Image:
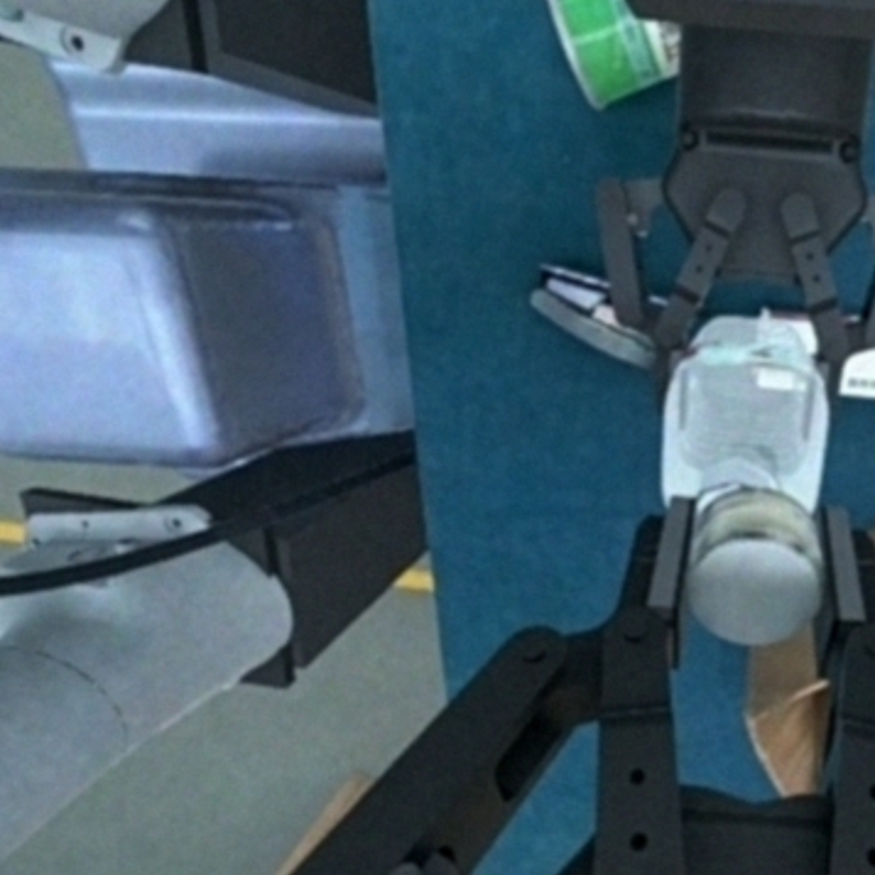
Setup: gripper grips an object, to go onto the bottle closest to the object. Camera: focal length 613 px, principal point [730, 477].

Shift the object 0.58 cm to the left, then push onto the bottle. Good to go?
No. Swing the object's rear end 3.0° toward the viewer, pivoting on its leading end. Then make that move, and guide it straight on.
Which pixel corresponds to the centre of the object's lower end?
[754, 543]
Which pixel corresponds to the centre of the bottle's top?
[732, 525]
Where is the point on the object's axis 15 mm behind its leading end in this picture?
[754, 576]
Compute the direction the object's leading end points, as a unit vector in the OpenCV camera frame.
[0.03, -0.42, 0.91]
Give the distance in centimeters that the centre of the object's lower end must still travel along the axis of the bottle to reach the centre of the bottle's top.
1.02 cm
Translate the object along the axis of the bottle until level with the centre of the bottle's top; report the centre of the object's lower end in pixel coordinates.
[754, 525]
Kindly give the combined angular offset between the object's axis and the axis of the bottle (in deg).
3.2°
